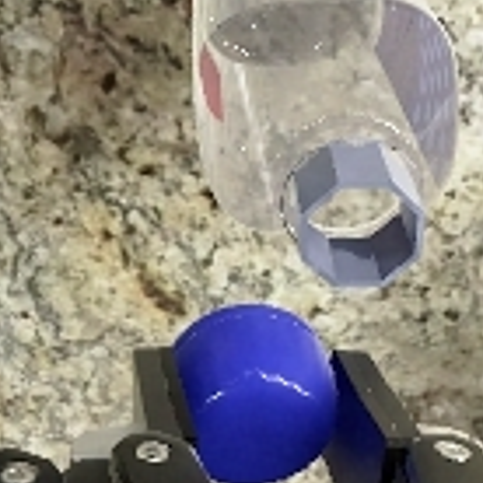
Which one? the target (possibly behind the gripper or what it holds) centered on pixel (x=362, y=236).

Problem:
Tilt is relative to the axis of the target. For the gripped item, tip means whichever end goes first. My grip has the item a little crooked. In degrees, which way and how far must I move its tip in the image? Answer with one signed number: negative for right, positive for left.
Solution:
-6°
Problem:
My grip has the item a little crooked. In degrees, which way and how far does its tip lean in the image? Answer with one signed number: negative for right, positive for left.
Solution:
6°
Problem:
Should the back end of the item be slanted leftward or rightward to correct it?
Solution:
It should be slanted leftward.
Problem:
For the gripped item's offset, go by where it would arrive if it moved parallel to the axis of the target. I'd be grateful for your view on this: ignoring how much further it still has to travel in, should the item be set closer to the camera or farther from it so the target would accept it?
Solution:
closer
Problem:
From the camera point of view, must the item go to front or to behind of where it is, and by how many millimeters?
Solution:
To front, 13.4 mm
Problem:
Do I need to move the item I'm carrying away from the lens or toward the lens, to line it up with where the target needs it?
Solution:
I need to move it toward the lens.
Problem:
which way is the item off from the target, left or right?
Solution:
left
